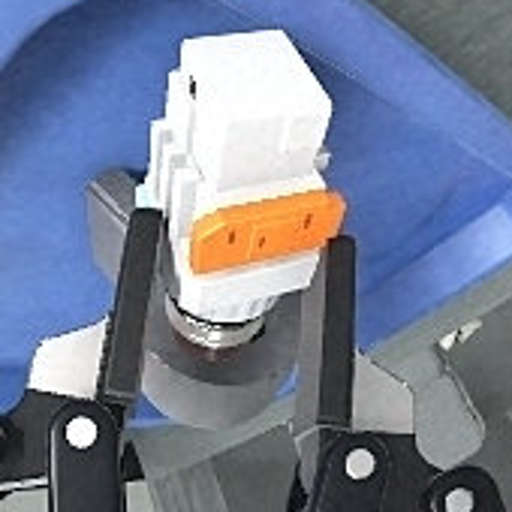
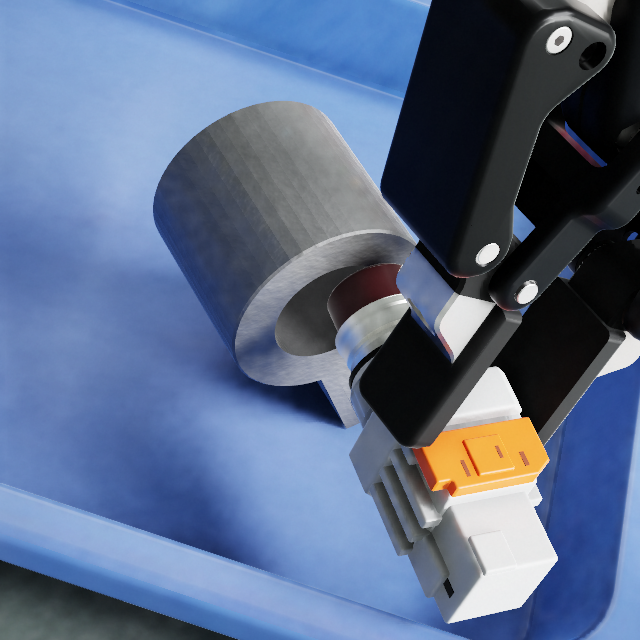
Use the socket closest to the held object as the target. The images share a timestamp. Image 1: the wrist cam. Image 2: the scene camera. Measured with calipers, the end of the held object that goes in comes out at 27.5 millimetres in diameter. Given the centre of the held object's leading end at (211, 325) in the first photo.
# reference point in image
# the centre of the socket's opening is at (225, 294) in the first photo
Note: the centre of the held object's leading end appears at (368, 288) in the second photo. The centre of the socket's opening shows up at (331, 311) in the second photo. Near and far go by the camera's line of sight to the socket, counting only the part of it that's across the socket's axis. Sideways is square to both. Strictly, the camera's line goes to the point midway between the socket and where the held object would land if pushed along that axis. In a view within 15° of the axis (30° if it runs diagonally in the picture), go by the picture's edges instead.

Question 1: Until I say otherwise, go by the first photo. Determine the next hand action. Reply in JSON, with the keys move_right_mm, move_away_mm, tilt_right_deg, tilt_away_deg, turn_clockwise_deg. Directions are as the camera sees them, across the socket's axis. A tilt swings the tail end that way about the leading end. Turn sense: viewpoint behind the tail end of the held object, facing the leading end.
{"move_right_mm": 1.6, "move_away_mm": 10.2, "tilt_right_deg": 1, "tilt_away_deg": -9, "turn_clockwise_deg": 0}

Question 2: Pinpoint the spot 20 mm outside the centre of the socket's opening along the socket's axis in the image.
(235, 260)

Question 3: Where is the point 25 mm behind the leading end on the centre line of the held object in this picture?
(222, 268)

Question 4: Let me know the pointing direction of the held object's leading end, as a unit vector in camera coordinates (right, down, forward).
[-0.13, 0.71, 0.69]

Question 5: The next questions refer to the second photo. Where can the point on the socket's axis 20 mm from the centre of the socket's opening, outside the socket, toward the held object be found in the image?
(371, 373)

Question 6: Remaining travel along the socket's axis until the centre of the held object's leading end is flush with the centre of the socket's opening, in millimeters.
1.7 mm

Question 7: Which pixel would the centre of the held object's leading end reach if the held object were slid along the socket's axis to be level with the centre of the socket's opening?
(364, 283)

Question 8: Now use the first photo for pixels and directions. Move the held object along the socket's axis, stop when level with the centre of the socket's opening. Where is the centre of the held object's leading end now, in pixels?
(210, 328)
